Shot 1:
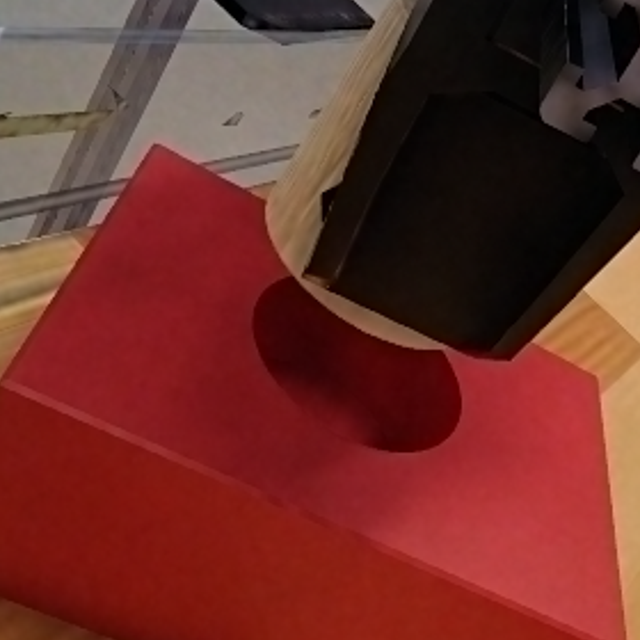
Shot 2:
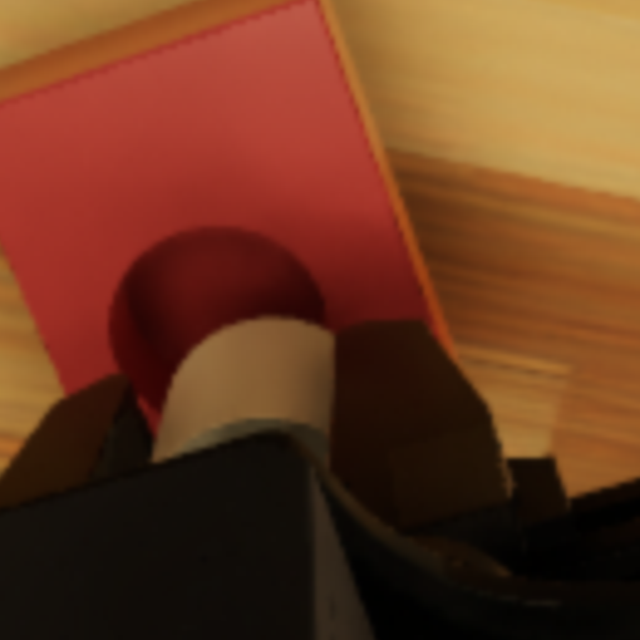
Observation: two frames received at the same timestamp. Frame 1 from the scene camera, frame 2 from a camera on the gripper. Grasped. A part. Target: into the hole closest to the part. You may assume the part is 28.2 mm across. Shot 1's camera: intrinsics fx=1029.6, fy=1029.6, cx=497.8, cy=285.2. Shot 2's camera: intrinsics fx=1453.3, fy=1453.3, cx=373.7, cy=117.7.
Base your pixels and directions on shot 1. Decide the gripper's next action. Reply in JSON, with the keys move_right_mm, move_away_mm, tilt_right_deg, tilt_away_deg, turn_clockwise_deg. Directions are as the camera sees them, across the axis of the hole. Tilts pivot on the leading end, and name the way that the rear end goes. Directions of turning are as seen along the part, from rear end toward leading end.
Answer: {"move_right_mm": 5.5, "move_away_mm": 7.7, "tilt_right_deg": -1, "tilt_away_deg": -1, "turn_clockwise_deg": 0}
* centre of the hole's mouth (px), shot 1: (361, 358)
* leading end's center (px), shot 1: (375, 261)
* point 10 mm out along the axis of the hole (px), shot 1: (400, 306)
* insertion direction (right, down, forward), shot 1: [-0.54, 0.69, 0.47]
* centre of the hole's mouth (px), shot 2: (218, 329)
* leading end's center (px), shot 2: (274, 417)
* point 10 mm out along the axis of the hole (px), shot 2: (213, 358)
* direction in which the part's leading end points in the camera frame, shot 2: [-0.03, -0.24, 0.97]
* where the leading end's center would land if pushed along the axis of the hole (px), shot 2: (277, 360)
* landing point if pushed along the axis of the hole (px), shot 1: (304, 363)
